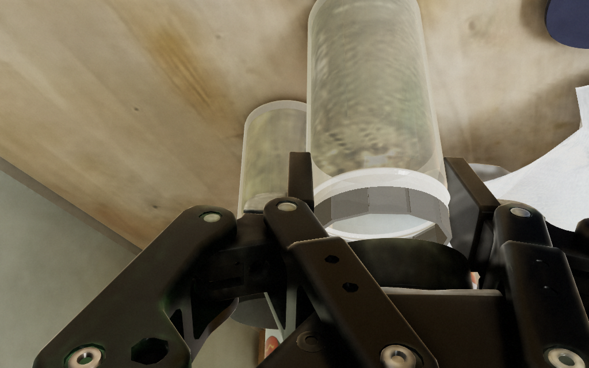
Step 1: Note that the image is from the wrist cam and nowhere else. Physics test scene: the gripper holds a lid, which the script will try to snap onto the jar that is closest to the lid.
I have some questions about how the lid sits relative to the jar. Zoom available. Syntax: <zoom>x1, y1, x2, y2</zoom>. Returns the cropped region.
<zoom>230, 78, 520, 368</zoom>
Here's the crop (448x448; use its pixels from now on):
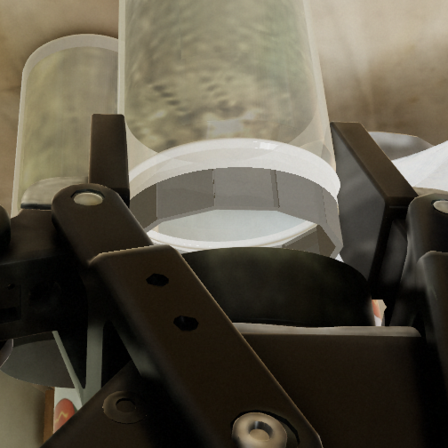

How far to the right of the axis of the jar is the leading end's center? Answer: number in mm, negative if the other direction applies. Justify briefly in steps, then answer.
Leading end at (234, 300), jar at (229, 257)
Gap along the axis ≈ 10.0 mm
Pushed straight on, it lands at (230, 253)
Its miss has a component of 1.5 px to the right
Scale that way ≈ 4.99 px/mm
Offset = 1.5 / 4.99 = 0.3 mm
Answer: 0.3

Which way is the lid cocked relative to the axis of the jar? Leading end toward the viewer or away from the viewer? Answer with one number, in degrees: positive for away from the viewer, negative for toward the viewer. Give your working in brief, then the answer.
If it were straight, the lid would be seen about 69° from end-on
It's seen about 69° from end-on
Its tail end leans 69 - 69 = 0°
Answer: 0
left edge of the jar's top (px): (122, 264)
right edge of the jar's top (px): (341, 249)
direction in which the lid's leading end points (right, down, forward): [0.02, -0.86, 0.51]
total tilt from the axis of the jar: 1 degree
